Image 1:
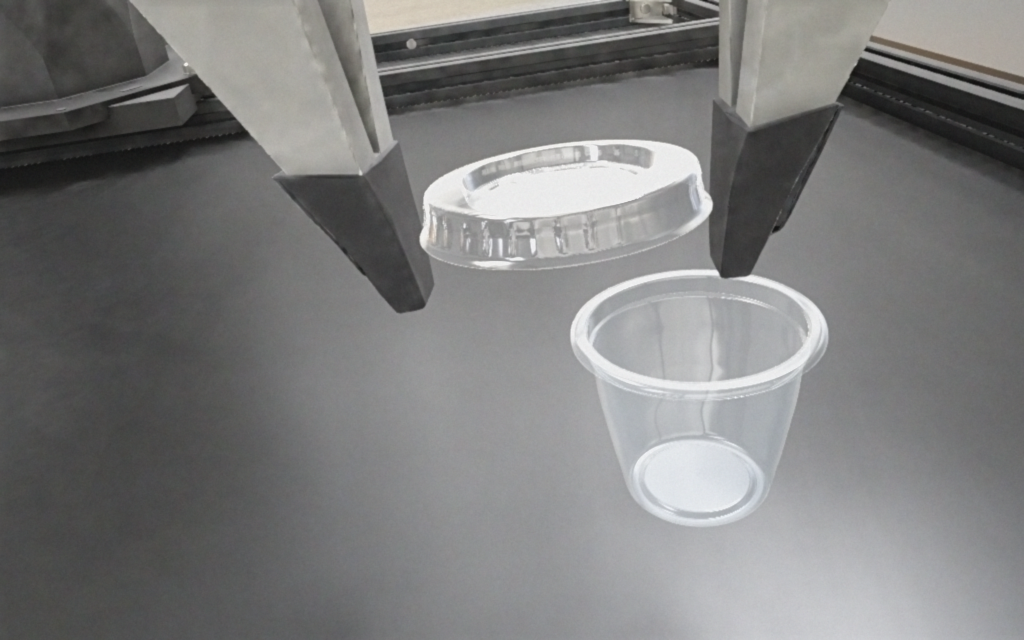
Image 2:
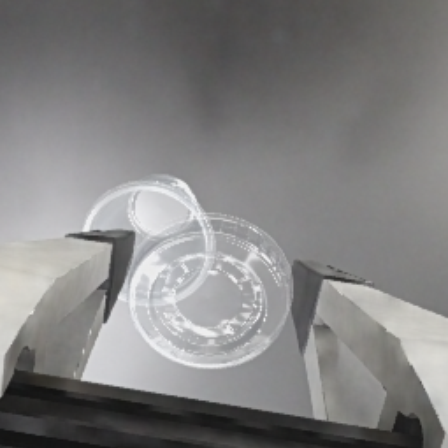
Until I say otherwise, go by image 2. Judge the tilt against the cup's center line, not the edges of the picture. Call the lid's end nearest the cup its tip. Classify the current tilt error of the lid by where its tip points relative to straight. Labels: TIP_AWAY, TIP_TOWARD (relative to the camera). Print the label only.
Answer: TIP_TOWARD
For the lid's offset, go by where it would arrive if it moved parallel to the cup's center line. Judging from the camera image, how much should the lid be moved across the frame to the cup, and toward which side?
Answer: 21 mm toward the left
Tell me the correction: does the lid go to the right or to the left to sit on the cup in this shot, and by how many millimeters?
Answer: To the left, 21 millimeters
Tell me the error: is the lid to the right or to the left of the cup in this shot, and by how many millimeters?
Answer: To the right, 21 millimeters
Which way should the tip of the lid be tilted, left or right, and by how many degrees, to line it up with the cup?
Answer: Right, 2 degrees
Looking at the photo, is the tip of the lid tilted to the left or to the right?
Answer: To the left.
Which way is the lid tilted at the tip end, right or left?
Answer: Left
